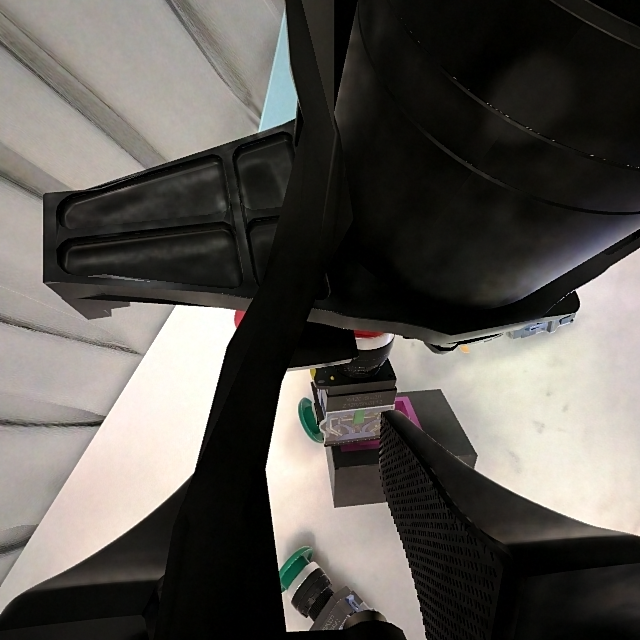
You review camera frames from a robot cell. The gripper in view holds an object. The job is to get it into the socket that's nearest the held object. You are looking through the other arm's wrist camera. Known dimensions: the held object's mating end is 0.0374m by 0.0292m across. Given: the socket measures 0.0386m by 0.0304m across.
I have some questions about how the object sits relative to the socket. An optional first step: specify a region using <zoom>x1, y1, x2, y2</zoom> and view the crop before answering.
<zoom>280, 300, 520, 540</zoom>
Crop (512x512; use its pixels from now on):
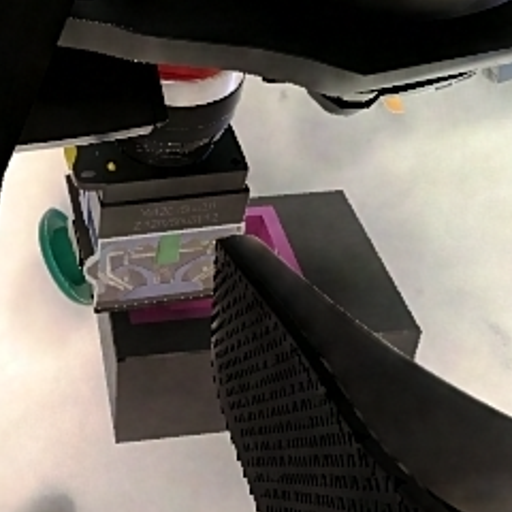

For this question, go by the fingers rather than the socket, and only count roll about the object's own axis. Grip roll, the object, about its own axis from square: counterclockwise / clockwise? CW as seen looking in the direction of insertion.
clockwise
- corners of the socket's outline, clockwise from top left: [126, 225], [261, 214], [296, 298], [144, 312]
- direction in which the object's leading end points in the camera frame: [-0.04, 0.81, 0.59]

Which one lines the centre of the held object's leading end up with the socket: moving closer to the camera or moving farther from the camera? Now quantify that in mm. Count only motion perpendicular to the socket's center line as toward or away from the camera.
farther, 14.9 mm

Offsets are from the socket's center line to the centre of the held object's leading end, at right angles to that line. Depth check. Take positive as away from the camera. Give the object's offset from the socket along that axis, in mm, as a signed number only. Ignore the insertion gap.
-14.9
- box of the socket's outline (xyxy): [126, 214, 296, 312]

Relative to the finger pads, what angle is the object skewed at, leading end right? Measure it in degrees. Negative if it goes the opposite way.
-3
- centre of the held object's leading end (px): [147, 254]
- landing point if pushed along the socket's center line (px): [146, 298]

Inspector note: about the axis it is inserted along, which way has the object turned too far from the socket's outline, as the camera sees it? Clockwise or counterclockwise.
counterclockwise

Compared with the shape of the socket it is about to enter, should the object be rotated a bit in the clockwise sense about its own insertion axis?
Yes
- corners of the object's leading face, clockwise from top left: [71, 216], [195, 203], [231, 296], [92, 314]
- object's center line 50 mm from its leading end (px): [168, 95]
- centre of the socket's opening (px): [207, 260]

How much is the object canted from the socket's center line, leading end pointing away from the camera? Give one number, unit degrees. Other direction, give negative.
4
